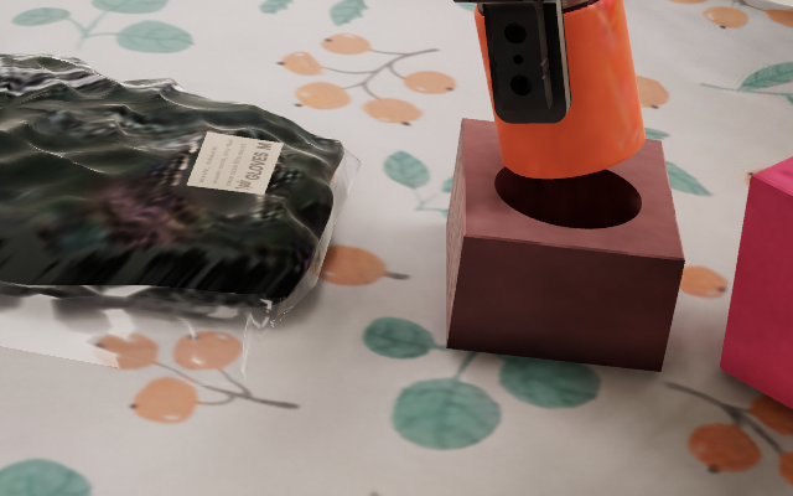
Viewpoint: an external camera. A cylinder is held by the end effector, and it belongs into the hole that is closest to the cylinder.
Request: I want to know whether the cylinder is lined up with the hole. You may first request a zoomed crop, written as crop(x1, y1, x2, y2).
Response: crop(440, 50, 680, 290)
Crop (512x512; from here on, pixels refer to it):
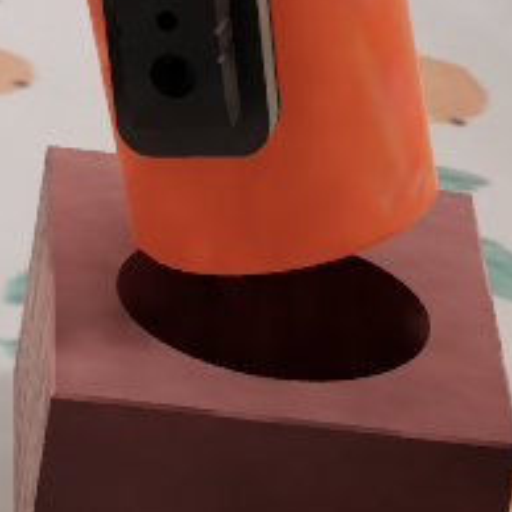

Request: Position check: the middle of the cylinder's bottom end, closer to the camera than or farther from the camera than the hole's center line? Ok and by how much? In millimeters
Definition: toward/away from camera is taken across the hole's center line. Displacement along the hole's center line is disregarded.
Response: Farther, 10.6 mm

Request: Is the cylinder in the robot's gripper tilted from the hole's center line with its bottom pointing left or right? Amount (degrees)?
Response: Right, 19°

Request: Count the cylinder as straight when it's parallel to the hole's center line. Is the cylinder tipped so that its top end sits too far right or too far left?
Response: left

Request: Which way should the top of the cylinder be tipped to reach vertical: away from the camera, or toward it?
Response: toward

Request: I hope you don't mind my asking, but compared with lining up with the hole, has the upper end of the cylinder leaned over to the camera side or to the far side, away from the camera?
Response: Far side

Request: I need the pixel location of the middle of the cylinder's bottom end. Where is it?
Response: (286, 215)

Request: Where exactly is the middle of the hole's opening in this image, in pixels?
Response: (273, 303)

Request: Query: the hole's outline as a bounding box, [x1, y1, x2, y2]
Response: [116, 230, 429, 381]

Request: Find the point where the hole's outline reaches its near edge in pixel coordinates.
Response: (259, 378)

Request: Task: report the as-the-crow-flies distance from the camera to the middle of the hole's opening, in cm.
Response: 63.9 cm

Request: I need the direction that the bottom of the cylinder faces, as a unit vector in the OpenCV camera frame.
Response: [0.20, 0.90, 0.40]

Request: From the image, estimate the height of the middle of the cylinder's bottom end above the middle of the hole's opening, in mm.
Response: 9.1 mm

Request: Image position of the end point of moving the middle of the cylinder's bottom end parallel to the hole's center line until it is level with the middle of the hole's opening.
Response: (276, 269)

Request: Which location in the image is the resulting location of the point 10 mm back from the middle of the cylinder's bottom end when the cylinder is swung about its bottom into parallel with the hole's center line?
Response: (297, 154)
